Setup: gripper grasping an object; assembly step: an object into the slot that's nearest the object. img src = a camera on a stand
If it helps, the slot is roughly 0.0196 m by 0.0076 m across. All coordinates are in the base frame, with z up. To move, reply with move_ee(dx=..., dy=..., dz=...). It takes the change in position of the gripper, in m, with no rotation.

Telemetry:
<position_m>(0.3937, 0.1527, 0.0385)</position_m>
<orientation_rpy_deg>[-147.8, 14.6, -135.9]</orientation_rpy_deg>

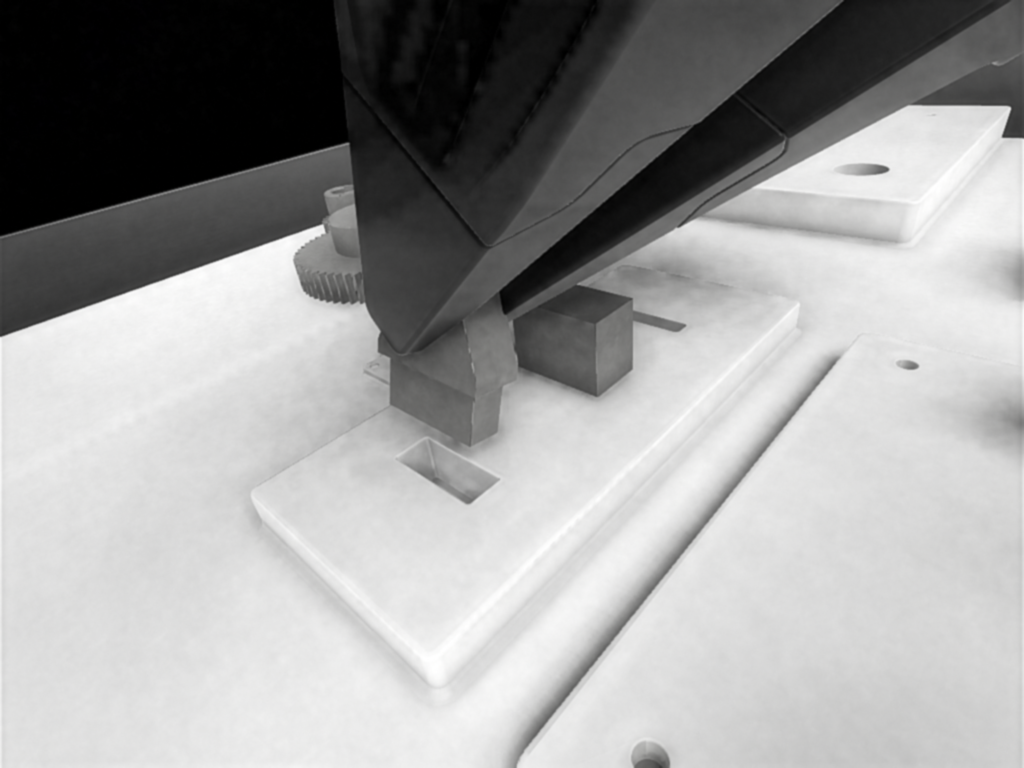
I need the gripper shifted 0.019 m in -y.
move_ee(dx=0.0000, dy=-0.0190, dz=0.0000)
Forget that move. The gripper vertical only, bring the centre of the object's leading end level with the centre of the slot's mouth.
move_ee(dx=0.0000, dy=0.0000, dz=-0.0096)
